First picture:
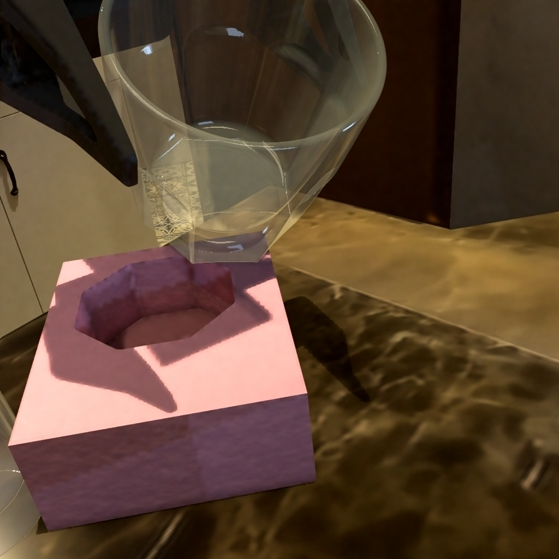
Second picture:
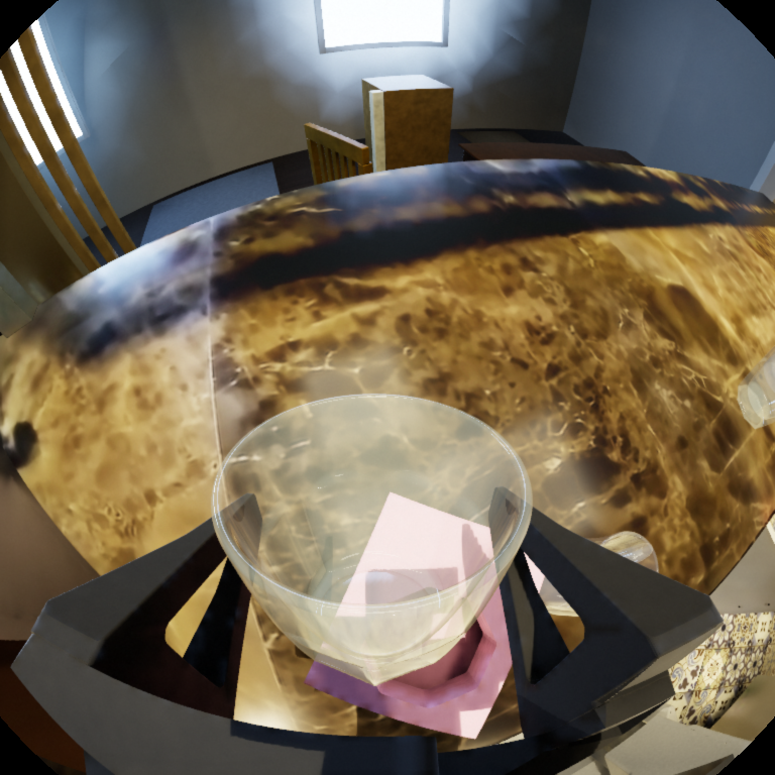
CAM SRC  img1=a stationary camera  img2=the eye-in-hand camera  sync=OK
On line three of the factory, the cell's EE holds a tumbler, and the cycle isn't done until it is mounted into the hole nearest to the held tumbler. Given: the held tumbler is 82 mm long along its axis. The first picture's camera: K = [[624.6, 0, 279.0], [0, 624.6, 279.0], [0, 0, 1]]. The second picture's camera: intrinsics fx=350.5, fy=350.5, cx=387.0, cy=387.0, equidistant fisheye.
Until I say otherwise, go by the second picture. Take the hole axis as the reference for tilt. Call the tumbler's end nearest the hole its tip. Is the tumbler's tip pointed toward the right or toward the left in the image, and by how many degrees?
Toward the left, 2°

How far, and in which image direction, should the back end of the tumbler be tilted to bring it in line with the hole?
2° to the left

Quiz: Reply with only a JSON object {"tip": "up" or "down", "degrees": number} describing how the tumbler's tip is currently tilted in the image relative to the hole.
{"tip": "down", "degrees": 35}

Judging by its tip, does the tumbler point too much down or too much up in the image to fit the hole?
down

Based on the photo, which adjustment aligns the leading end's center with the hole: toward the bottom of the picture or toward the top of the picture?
down

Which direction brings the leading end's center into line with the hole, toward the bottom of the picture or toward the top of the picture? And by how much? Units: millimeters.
down, 29 mm
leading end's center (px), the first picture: [218, 197]
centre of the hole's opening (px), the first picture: [156, 297]
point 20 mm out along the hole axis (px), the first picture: [146, 259]
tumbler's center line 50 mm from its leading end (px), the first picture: [234, 111]
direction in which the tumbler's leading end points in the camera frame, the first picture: [-0.19, 0.43, 0.88]
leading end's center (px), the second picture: [376, 616]
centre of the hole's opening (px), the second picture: [429, 650]
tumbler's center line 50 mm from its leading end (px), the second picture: [373, 545]
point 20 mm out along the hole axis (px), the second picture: [433, 659]
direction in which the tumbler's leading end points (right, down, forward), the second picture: [-0.01, 0.90, 0.44]
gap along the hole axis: 51 mm
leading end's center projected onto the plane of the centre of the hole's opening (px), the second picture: [381, 602]
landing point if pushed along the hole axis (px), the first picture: [236, 304]
